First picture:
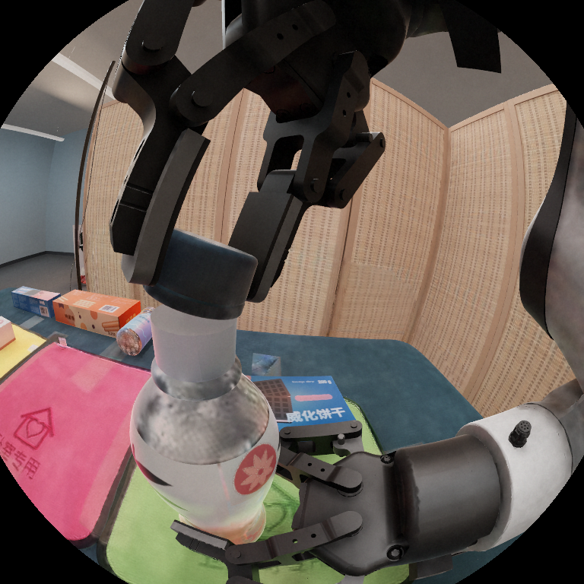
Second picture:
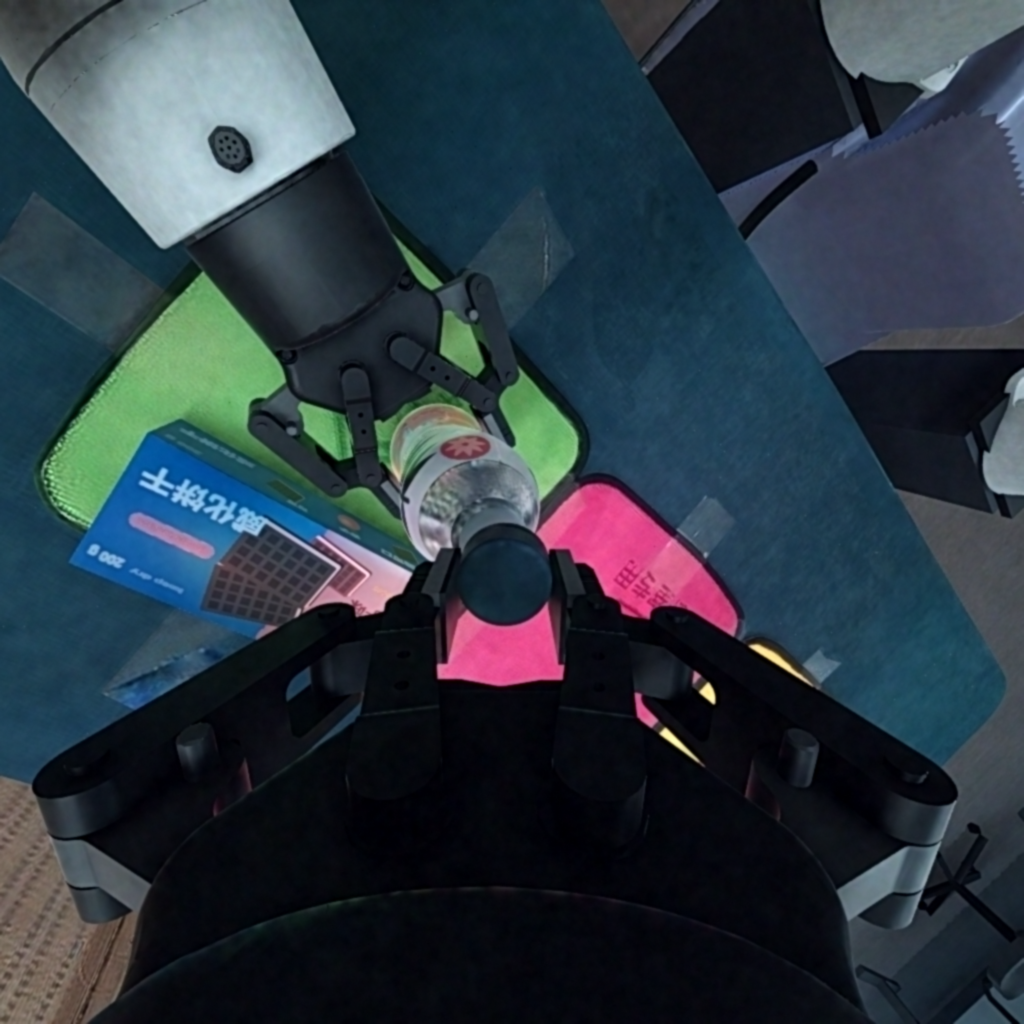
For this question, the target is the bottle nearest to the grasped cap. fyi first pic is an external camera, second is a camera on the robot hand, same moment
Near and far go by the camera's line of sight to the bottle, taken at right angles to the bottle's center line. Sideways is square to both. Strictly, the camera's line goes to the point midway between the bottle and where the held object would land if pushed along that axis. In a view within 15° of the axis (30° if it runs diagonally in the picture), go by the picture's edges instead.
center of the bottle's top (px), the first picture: (193, 313)
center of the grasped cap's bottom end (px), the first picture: (192, 297)
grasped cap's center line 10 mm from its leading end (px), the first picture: (202, 265)
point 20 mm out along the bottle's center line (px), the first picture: (195, 247)
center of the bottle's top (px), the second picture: (502, 555)
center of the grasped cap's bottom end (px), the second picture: (505, 564)
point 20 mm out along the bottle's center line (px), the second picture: (517, 579)
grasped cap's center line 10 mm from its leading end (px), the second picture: (504, 575)
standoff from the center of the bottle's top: 4.9 mm
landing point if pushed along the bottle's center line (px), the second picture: (501, 559)
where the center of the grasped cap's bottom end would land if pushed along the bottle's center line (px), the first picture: (192, 311)
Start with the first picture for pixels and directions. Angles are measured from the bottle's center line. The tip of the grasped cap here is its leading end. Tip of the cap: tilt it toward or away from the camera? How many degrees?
Away, 3.3°
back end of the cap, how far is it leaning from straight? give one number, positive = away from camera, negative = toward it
+3.3°
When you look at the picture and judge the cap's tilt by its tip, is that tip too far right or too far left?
The tip is too far left.
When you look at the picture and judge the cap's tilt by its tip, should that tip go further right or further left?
The tip should go further right.
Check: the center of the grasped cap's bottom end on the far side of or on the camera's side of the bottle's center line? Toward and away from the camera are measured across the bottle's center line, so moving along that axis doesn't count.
far side
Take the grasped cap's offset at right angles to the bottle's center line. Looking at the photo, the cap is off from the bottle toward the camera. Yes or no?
No
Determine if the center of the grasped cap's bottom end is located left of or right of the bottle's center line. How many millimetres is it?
0.5 mm left
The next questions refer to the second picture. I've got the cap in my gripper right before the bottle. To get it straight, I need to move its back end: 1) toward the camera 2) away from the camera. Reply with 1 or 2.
2
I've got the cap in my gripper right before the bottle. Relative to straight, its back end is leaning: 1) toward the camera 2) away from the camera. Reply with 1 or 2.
1
